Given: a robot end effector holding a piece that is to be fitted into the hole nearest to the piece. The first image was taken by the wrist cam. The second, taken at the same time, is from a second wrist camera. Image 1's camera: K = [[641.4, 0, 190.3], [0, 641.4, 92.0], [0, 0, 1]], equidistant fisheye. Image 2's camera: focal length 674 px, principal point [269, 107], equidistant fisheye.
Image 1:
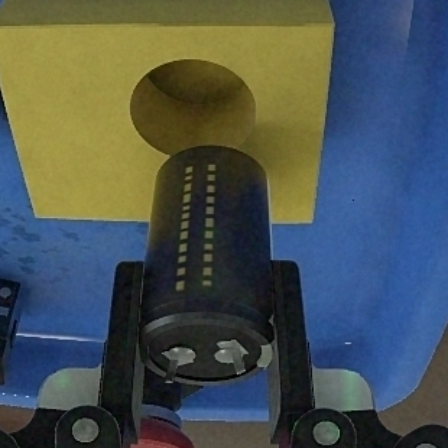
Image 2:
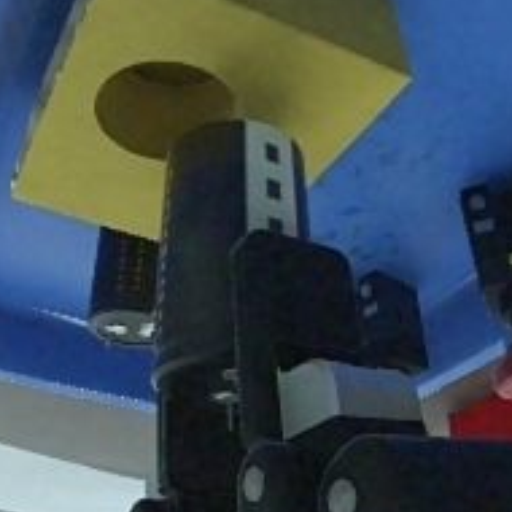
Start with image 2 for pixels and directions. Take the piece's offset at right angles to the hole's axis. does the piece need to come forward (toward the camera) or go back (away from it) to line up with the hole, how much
forward, 1 mm

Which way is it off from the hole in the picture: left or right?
Right
